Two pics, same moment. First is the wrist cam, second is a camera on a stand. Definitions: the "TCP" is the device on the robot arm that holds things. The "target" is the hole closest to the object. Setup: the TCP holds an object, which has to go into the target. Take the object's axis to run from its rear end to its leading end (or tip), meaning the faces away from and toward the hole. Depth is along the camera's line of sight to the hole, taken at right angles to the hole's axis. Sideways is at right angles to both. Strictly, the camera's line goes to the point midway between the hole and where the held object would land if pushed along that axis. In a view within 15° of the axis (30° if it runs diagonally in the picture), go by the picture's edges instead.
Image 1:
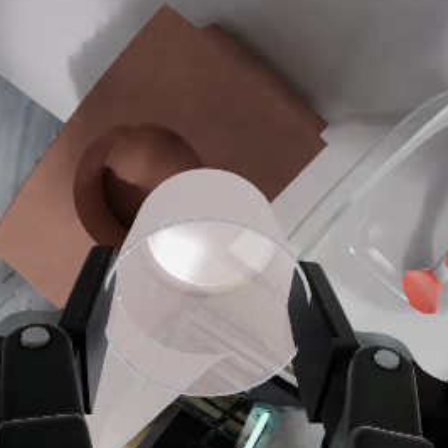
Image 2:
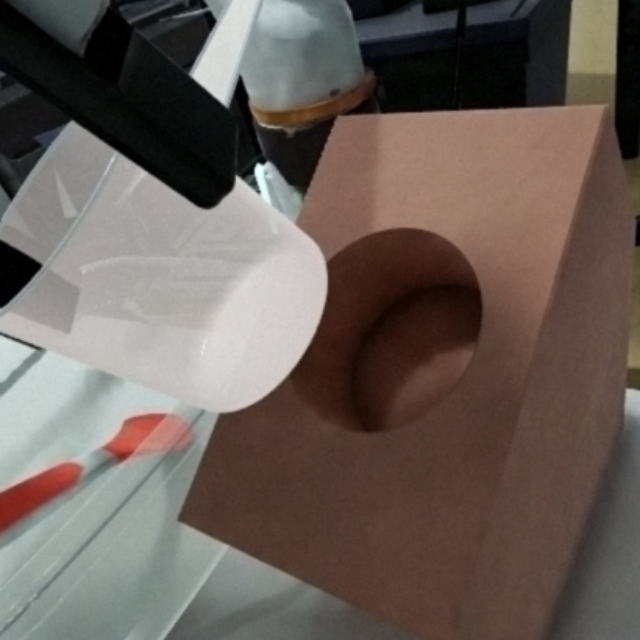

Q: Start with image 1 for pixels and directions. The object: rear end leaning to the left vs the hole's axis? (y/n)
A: no

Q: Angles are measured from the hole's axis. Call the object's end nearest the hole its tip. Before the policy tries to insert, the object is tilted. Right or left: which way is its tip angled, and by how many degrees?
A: Left, 7.4 degrees

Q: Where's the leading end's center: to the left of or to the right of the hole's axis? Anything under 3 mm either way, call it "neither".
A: right

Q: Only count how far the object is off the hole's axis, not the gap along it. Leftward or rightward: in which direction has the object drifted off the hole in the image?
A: Rightward

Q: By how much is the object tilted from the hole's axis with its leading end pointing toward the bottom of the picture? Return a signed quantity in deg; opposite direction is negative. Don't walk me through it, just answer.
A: -10.9

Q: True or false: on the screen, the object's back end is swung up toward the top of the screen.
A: False

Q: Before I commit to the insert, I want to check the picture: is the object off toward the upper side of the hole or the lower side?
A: It's off toward the lower side in the picture.

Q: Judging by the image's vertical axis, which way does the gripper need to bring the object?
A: Up
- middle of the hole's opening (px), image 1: (138, 192)
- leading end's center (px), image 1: (206, 233)
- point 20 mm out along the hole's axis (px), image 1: (119, 202)
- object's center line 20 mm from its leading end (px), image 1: (206, 262)
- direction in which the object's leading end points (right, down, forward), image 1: [-0.05, -0.52, 0.85]
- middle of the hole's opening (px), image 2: (377, 325)
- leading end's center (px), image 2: (261, 324)
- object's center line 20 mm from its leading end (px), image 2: (186, 280)
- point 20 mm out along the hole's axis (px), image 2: (326, 284)
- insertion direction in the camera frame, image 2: [0.45, 0.33, 0.83]
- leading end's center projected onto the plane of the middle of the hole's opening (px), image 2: (278, 334)
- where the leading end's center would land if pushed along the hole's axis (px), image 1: (208, 229)
